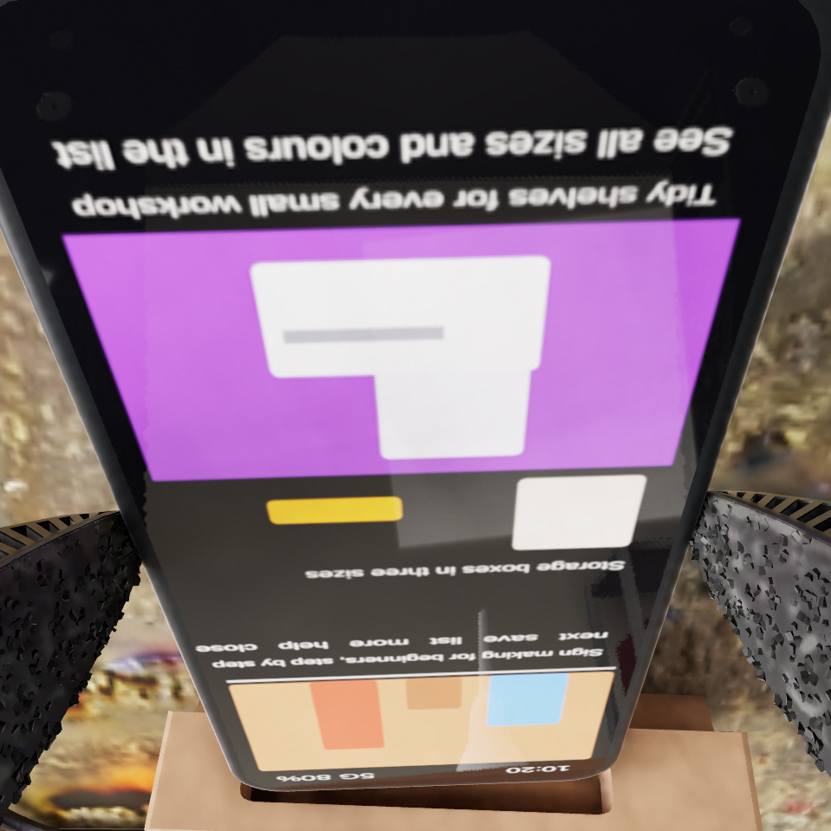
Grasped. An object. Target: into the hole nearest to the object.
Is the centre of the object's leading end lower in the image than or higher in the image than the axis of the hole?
Higher
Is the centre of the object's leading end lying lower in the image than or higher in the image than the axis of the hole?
Higher
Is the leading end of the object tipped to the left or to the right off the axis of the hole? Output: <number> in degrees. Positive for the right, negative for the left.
1
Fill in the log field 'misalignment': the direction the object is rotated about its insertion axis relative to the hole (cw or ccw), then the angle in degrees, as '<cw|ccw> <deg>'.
ccw 4
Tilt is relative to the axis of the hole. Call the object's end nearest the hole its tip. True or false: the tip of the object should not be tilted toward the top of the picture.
False
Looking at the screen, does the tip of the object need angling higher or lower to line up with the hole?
Higher
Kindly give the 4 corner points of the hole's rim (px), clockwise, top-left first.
(246, 745), (610, 759), (614, 815), (238, 801)
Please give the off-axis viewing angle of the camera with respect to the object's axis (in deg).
22°
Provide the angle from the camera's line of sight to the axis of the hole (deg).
11°
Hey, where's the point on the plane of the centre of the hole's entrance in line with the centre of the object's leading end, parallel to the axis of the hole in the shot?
(426, 772)
